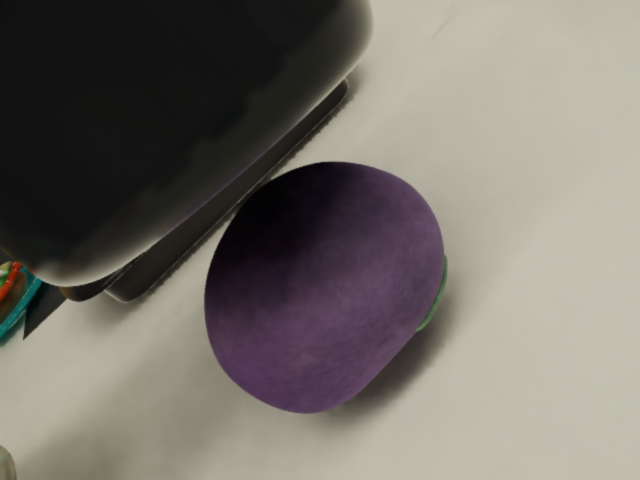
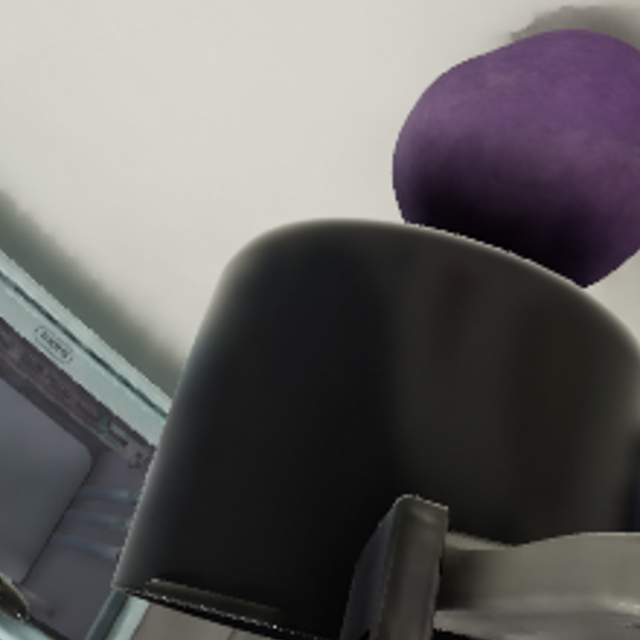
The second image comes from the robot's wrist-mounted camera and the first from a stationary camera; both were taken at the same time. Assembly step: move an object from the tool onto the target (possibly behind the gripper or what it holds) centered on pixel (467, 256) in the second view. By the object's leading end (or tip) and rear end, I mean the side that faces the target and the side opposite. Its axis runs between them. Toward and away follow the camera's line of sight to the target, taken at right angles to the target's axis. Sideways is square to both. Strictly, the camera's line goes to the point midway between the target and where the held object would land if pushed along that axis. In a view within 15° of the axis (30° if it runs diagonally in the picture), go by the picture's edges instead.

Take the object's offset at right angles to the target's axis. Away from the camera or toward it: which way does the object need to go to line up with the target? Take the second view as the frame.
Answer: toward

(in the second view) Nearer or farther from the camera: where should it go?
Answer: nearer

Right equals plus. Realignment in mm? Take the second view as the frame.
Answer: -1 mm

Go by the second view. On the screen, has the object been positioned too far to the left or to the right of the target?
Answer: It has been positioned too far to the right.

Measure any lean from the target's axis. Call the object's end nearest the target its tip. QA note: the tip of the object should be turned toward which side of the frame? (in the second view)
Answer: Right

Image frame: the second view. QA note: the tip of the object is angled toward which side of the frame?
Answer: Left

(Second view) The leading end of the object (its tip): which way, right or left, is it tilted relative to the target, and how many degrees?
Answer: Left, 13°

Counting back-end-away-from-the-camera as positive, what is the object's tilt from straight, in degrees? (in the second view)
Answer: 10 degrees

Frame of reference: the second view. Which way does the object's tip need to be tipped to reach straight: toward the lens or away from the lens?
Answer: Away from the lens, by 10°.

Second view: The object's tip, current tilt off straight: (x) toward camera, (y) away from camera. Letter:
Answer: x
